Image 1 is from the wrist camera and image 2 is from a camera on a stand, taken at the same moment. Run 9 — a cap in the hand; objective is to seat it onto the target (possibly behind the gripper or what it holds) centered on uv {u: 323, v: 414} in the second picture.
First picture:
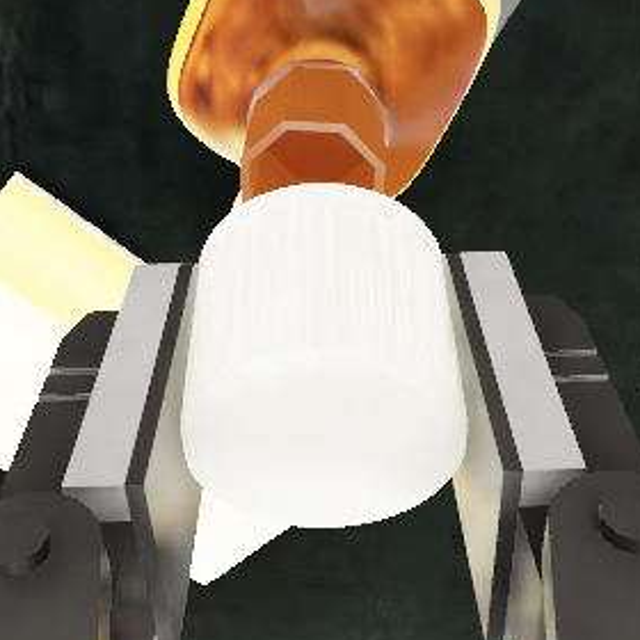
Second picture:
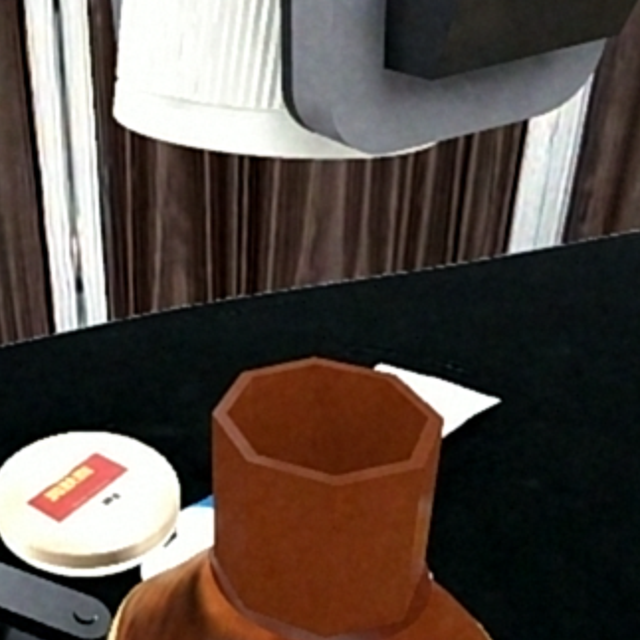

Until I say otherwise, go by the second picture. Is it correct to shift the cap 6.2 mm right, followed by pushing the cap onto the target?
No. Swing the cap's rear end 7° left and 8° closer to the camera, pivoting on its leading end. Then make that move, and slide it straight on.
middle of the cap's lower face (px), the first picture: [321, 280]
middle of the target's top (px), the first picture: [312, 188]
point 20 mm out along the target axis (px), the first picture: [304, 258]
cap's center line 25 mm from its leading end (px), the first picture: [324, 451]
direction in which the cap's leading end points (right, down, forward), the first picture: [-0.02, -0.70, 0.71]
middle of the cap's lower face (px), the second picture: [269, 120]
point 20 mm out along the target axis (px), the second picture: [333, 250]
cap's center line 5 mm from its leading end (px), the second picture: [277, 66]
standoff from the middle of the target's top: 33.7 mm
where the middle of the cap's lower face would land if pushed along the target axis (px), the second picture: [263, 411]
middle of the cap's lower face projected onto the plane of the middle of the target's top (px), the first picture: [331, 156]
